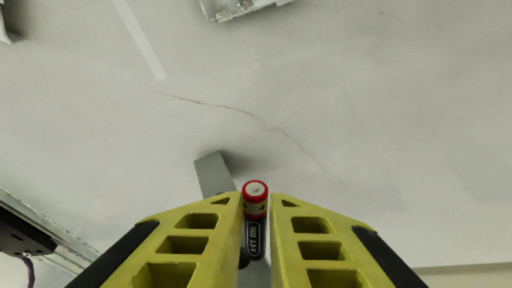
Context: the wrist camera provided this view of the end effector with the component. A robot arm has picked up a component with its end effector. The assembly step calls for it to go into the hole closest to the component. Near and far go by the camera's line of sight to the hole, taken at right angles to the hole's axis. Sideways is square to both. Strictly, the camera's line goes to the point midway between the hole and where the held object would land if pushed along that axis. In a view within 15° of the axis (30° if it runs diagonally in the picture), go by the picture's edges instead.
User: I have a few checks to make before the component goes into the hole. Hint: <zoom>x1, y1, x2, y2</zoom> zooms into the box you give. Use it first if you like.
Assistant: <zoom>230, 188, 330, 288</zoom>
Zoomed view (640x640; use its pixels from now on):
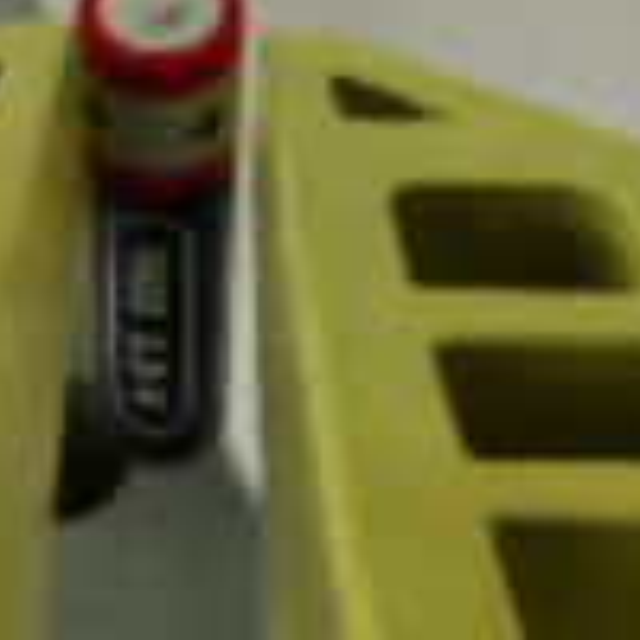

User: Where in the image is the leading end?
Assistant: (161, 408)

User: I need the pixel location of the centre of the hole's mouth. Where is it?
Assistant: (67, 448)

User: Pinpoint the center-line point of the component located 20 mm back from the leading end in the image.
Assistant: (161, 247)

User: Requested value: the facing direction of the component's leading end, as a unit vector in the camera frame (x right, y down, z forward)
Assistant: [0.00, 0.81, 0.58]

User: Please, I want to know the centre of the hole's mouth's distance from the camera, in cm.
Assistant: 13.4 cm

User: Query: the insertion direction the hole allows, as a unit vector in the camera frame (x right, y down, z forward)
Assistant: [0.25, 0.74, 0.63]

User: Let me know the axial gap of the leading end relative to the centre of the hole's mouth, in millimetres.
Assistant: 6

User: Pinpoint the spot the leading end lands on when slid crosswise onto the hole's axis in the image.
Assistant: (45, 415)

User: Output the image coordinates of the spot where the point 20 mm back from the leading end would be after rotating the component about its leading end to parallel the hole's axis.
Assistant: (87, 275)

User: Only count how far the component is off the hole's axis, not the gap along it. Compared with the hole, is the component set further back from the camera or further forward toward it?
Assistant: Further forward

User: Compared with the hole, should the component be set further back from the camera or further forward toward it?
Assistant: Further back

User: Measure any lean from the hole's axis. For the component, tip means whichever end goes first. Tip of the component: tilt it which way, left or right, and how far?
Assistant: 15° to the right

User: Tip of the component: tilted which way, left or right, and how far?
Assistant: 15° to the left
